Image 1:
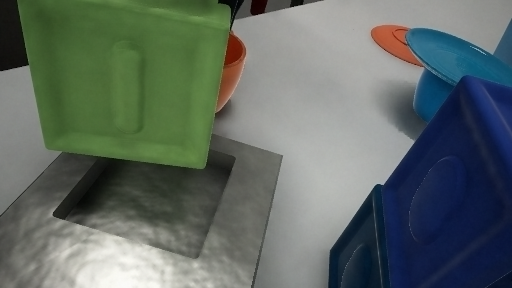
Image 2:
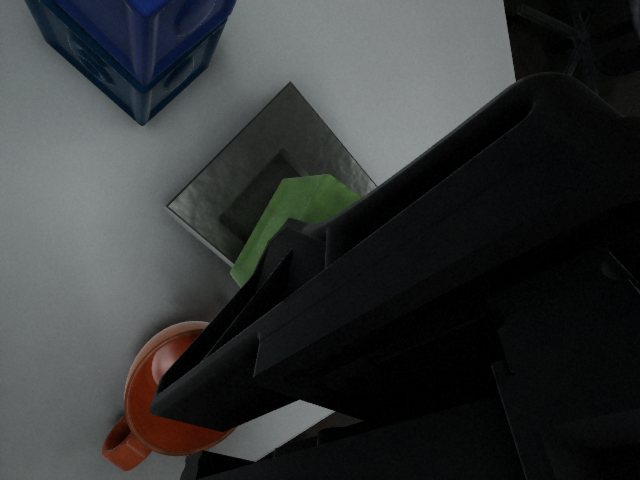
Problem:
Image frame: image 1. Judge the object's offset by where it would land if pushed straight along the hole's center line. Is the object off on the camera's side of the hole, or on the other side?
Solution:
the other side
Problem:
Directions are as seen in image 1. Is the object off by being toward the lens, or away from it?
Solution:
Away from the lens, 17.4 mm.
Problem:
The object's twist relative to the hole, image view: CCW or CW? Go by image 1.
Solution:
CCW
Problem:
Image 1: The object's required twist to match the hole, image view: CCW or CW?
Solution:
CW
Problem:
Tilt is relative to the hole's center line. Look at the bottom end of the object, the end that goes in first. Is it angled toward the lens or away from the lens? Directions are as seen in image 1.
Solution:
toward
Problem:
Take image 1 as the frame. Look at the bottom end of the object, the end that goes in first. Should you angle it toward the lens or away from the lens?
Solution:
away
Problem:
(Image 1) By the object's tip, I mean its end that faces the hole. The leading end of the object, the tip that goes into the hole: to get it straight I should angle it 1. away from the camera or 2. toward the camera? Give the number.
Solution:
1
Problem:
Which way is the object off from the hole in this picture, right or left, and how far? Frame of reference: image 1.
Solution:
Left, 4.9 mm
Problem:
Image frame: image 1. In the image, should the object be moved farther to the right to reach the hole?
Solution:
Yes
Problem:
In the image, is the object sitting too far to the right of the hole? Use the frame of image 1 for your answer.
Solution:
No
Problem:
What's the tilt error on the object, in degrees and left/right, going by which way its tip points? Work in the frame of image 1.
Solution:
2° left
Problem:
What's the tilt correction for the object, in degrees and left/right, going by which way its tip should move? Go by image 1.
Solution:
2° right
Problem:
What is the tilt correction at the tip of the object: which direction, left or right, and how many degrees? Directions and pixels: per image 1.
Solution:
Right, 2°
